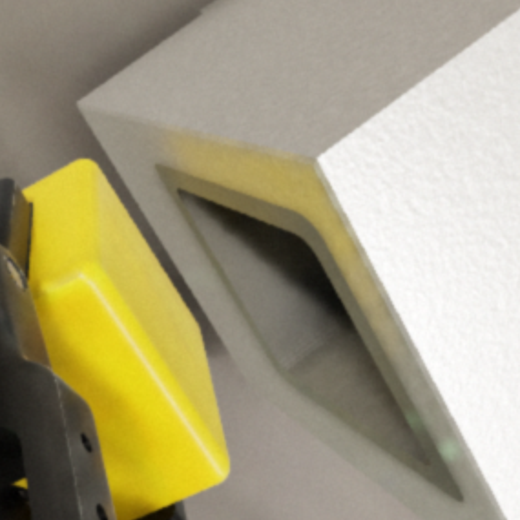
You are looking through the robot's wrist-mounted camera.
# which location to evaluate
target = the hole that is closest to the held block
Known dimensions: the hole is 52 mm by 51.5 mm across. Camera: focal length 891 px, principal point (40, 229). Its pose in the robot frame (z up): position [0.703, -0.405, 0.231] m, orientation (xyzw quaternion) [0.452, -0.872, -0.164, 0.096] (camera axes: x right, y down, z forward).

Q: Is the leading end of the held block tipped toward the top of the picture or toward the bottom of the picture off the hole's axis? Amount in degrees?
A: down, 11°

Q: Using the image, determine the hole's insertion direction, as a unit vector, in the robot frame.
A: [-0.06, -0.95, -0.29]

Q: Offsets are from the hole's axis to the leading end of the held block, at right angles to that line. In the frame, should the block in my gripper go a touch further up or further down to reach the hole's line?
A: down

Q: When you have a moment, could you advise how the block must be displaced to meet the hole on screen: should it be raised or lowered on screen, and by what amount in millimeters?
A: Lowered, 16.9 mm

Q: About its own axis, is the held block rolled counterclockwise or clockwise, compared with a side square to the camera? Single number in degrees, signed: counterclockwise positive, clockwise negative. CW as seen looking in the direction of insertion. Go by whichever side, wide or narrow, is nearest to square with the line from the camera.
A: -29

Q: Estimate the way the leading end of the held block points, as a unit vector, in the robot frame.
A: [-0.06, -0.99, 0.08]

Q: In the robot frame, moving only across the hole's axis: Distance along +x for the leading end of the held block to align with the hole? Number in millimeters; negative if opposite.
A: -16.9

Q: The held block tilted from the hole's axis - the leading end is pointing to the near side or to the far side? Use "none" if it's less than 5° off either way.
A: near side

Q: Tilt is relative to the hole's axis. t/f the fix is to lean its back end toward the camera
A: true

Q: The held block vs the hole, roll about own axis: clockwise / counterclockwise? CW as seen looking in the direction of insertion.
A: clockwise
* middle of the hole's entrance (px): (291, 315)
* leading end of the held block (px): (158, 301)
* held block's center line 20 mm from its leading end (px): (67, 347)
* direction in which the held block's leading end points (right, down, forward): [0.85, -0.46, -0.26]
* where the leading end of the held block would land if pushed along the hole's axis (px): (240, 241)
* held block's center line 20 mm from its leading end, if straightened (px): (72, 364)
